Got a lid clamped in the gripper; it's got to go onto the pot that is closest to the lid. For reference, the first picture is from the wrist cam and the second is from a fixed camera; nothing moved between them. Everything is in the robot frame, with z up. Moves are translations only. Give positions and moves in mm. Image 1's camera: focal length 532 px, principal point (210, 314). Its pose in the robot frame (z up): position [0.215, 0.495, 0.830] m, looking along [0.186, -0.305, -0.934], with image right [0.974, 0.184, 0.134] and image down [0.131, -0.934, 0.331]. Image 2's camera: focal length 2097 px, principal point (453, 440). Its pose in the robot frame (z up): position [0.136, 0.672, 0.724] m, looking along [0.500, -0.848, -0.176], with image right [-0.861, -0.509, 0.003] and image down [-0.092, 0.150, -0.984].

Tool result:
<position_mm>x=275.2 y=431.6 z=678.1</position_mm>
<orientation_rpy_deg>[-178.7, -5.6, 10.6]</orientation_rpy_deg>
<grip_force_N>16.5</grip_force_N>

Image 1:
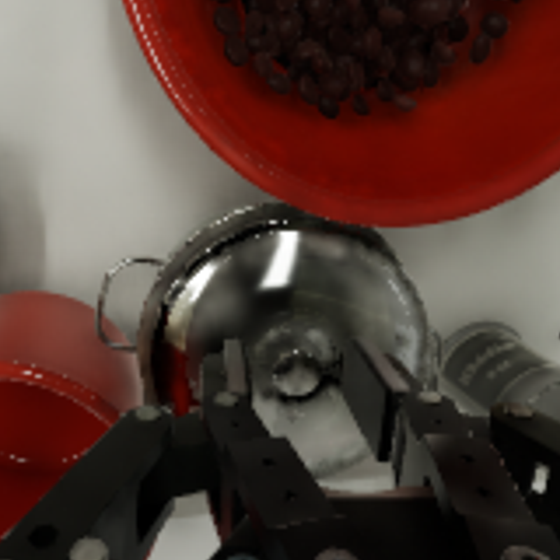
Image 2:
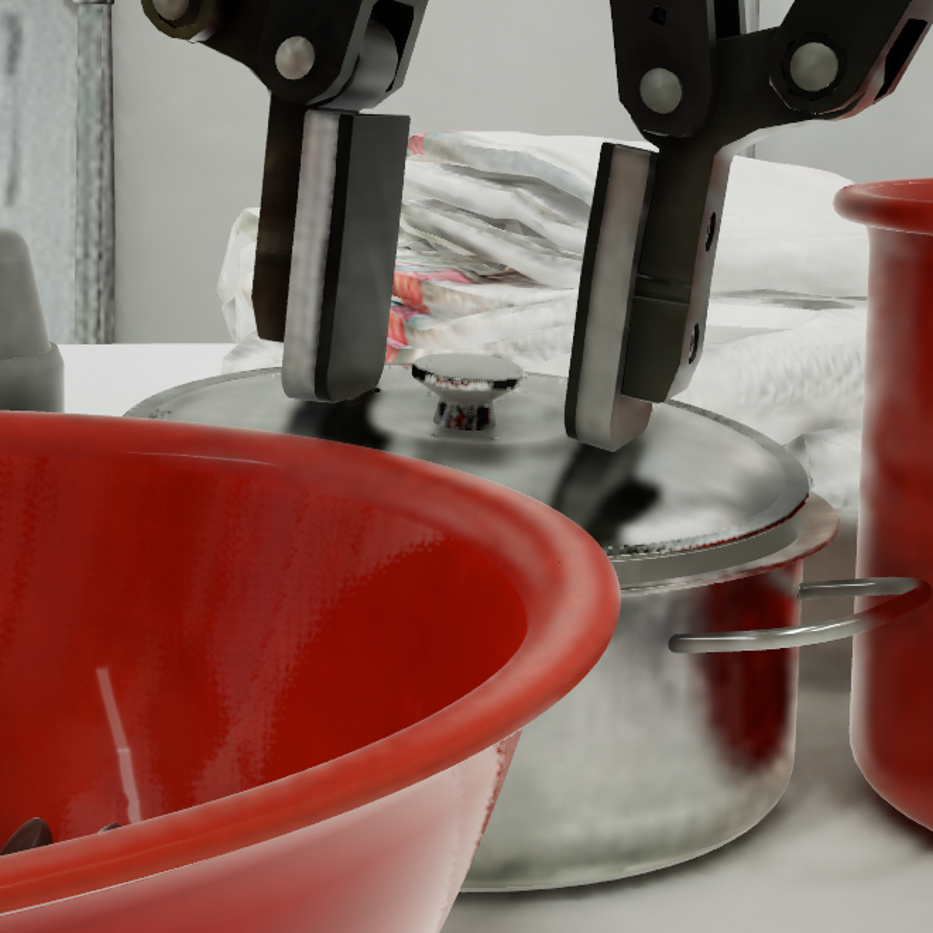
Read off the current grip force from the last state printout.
16.5 N
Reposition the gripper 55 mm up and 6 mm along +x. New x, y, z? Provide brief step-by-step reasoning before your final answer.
Now at x=275.2 y=431.6 z=678.1
Move by x=6.0 y=0.0 z=55.0
x: 275.2 + 6.0 = 281.2
y: 431.6 + 0.0 = 431.6
z: 678.1 + 55.0 = 733.1
Final answer: x=281.2 y=431.6 z=733.1
